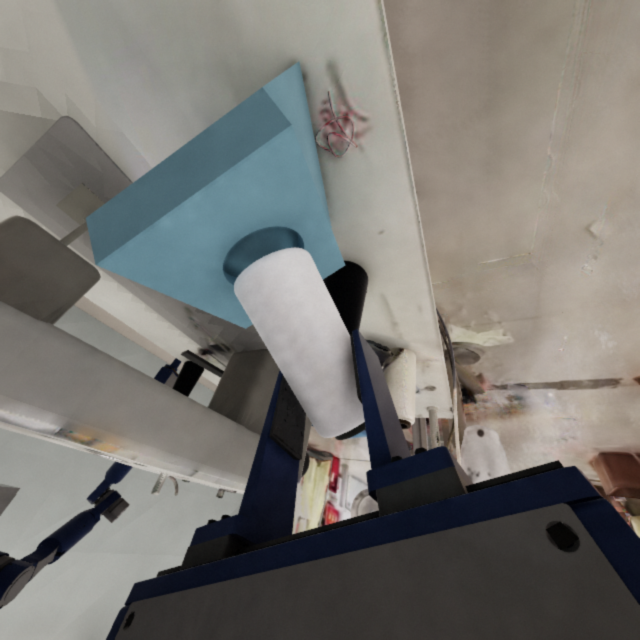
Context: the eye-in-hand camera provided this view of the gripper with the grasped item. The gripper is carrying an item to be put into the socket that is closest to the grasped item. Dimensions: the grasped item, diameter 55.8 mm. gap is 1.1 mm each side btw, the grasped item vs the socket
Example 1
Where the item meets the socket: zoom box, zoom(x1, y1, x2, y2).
zoom(20, 120, 390, 490)
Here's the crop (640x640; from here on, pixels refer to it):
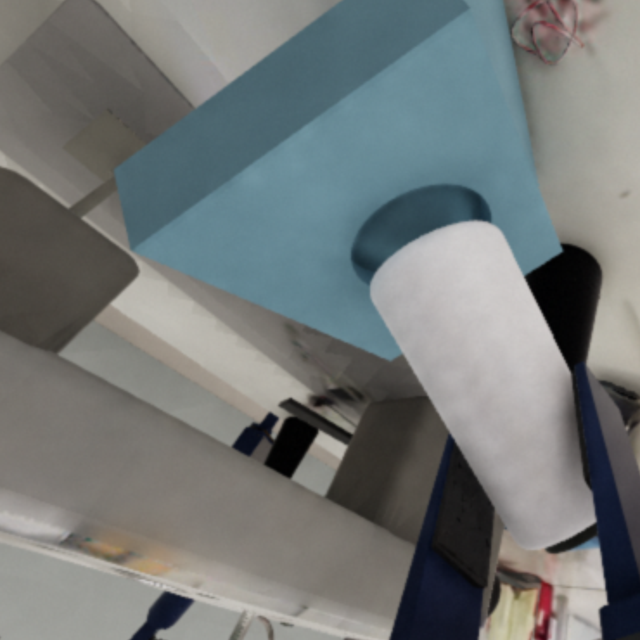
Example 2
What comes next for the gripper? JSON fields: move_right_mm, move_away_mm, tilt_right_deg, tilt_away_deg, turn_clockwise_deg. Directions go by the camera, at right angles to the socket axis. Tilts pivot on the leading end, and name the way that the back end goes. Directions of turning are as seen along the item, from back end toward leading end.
{"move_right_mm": -0.1, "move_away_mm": -0.2, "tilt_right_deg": 0, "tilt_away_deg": -13, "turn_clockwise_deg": 0}
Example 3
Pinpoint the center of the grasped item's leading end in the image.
(434, 260)
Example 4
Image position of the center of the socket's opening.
(425, 244)
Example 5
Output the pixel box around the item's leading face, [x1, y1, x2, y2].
[369, 217, 494, 296]
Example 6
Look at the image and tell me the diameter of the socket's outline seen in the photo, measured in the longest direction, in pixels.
149 px
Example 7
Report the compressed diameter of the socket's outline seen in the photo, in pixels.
96 px
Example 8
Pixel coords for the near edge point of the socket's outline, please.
(399, 195)
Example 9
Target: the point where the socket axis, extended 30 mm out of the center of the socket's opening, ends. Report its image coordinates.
(457, 303)
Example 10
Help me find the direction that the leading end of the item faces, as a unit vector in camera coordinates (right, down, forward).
[-0.48, -0.87, 0.13]
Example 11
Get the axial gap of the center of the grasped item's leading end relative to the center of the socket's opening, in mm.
8.4 mm
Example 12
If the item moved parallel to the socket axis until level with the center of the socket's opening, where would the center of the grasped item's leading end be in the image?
(425, 244)
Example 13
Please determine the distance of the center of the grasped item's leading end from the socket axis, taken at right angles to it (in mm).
0.3 mm
